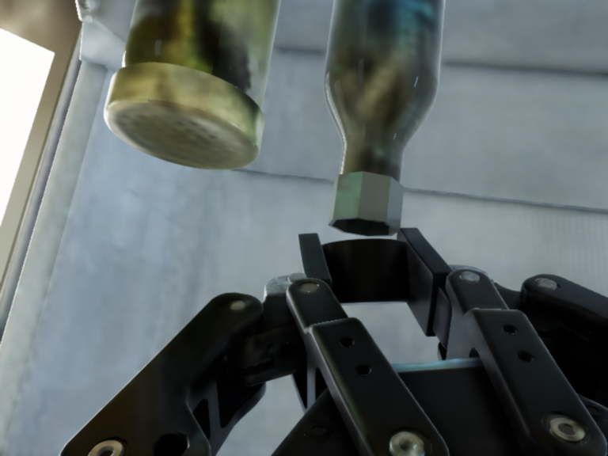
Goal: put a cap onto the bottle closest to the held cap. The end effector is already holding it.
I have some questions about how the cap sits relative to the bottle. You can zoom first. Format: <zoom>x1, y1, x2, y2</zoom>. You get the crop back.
<zoom>290, 180, 430, 320</zoom>
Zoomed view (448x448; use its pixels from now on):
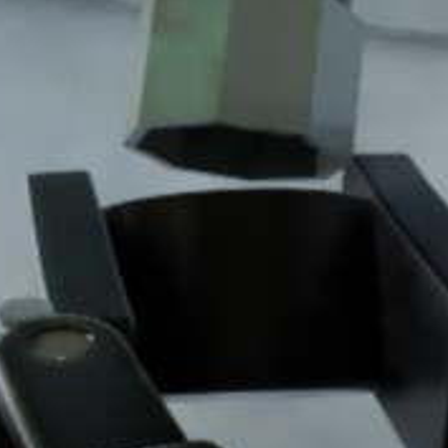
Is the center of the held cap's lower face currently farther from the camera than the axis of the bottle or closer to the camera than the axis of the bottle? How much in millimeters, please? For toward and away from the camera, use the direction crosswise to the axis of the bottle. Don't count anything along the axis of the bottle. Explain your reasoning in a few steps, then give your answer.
Leading end at (229, 209), bottle at (234, 154)
Gap along the axis ≈ 7.1 mm
Pushed straight on, it lands at (236, 146)
Its miss has a component of 7.9 px closer to the camera
Scale that way ≈ 2.27 px/mm
Offset = 7.9 / 2.27 = 3.5 mm
Answer: 3.5 mm closer
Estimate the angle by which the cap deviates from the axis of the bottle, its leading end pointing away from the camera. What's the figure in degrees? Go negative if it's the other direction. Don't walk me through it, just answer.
-4
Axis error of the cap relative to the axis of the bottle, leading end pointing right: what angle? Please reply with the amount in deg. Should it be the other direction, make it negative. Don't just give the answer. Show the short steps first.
Leading end at (229, 209)
20 mm back along its center line: (240, 397)
If it were straight, that would be at (209, 395)
The difference has a component of 31.3 px right
At about 9.6 px/mm, that's 31.3 / 9.6 = 3.3 mm
Its back end leans asin(3.3 / 20) = 9° that way, so its leading end points left
Answer: -9
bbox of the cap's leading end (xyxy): [87, 186, 374, 229]
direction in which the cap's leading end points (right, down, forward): [-0.04, -0.98, 0.18]
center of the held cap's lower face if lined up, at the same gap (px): (227, 216)
